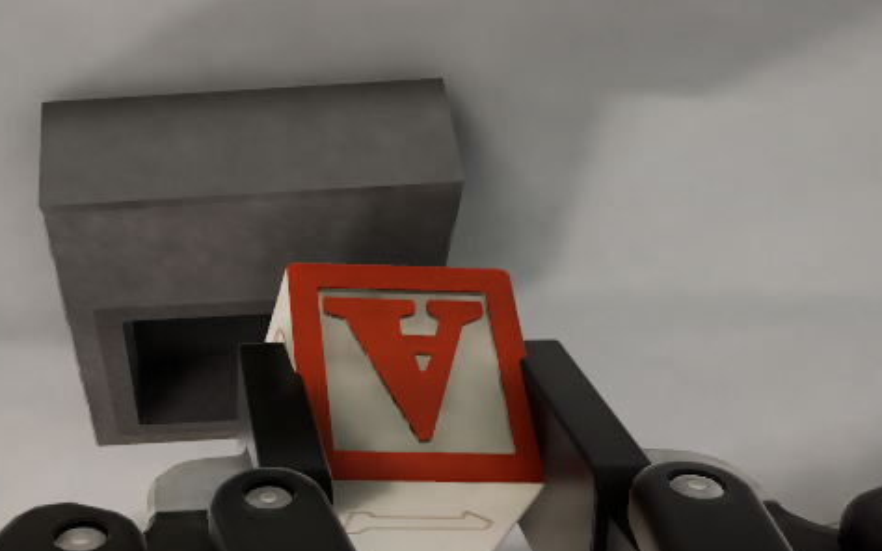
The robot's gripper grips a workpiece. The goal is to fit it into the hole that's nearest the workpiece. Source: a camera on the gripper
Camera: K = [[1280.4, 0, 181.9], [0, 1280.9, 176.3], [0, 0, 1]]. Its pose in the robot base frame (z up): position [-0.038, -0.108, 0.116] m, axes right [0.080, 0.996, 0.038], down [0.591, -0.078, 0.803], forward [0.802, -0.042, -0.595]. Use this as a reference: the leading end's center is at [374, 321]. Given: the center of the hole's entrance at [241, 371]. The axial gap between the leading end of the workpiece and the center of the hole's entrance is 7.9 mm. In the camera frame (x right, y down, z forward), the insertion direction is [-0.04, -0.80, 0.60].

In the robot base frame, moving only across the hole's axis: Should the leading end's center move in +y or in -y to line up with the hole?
-y

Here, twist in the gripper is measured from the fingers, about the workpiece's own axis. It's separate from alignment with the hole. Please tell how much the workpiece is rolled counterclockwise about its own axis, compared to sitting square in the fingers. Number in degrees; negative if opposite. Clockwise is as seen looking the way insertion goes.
-5

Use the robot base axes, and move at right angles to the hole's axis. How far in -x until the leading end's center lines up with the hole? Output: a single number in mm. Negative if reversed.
-27.0

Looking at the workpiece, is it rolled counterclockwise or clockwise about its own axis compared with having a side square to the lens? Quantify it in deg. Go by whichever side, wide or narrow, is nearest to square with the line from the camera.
16° clockwise

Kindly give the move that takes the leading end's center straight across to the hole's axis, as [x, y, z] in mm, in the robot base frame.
[27.0, -19.4, 0.0]

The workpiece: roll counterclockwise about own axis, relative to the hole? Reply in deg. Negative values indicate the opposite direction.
-8

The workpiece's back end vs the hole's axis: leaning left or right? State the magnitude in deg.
1° left

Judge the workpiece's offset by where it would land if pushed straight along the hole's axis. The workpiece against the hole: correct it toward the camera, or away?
away

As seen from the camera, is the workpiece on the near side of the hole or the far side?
near

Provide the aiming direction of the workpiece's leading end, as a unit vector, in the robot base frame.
[0.00, 0.01, -1.00]

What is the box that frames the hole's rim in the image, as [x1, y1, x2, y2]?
[121, 308, 358, 426]

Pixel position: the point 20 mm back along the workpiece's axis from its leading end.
[392, 454]

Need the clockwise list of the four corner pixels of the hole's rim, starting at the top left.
[121, 321], [358, 308], [345, 414], [139, 426]

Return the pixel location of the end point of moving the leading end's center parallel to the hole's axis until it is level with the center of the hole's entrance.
[367, 273]

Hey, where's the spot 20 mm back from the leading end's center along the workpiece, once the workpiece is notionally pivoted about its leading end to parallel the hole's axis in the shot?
[394, 454]

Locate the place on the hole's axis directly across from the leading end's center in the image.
[244, 416]
